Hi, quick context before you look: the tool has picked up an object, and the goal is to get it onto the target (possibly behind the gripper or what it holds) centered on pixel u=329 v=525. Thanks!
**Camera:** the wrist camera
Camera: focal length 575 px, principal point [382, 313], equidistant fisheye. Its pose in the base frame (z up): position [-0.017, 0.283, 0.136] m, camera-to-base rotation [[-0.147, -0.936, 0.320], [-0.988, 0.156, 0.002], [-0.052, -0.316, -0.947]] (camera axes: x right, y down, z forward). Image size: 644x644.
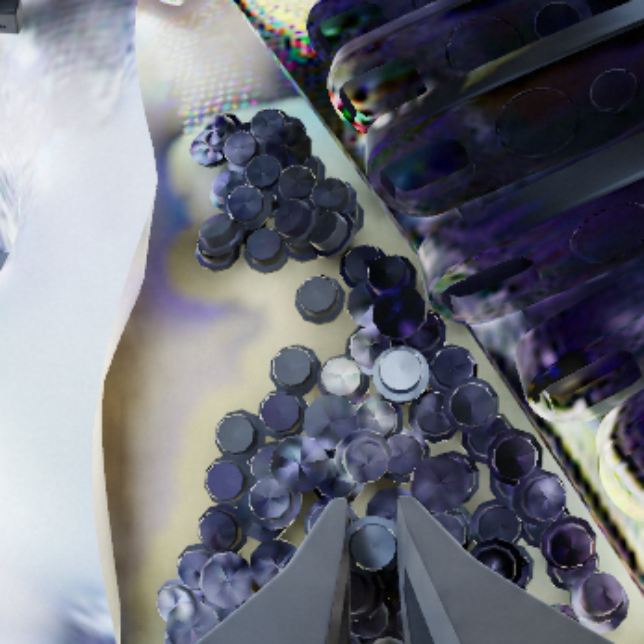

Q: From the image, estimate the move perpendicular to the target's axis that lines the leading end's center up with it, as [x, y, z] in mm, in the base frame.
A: [5.4, 9.4, 0.0]
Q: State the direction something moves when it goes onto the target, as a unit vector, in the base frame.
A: [0.00, 0.00, -1.00]
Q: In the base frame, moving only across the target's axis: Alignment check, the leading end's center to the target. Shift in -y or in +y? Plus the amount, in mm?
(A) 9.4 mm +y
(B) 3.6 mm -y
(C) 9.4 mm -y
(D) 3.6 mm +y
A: A
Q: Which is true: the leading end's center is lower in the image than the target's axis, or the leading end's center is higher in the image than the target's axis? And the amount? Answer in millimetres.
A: lower, 4.0 mm
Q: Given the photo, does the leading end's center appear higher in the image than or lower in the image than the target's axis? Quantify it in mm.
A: lower, 4.0 mm
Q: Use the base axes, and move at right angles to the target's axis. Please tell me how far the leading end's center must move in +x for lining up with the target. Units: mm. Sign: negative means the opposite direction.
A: +5.4
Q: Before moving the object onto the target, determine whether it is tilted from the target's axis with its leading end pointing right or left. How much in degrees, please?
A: left, 6°
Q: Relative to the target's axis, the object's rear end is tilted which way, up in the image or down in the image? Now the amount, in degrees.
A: up, 3°
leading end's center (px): [372, 546]
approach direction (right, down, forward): [0.05, 0.32, 0.95]
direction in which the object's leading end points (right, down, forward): [-0.05, 0.37, 0.93]
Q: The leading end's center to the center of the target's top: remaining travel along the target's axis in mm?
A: Hard to tell when looking along the axis: roughly 0 to 14 mm. A look from the side would help.
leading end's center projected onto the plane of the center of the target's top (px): [374, 543]
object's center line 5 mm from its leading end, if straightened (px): [370, 548]
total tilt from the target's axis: 7°
